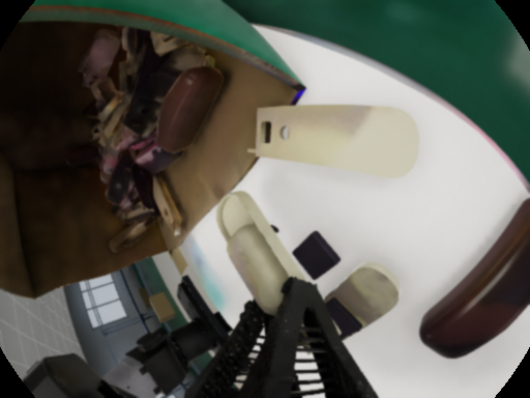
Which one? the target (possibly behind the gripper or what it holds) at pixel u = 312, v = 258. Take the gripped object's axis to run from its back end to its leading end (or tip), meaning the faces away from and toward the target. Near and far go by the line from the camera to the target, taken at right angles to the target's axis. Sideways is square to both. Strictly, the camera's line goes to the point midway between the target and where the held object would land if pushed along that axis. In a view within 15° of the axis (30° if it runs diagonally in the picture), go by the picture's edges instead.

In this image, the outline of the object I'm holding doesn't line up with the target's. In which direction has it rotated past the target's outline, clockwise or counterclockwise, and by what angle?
Clockwise, 7°.
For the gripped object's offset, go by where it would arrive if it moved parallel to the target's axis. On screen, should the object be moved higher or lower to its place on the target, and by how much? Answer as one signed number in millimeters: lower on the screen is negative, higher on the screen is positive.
-4.2 mm
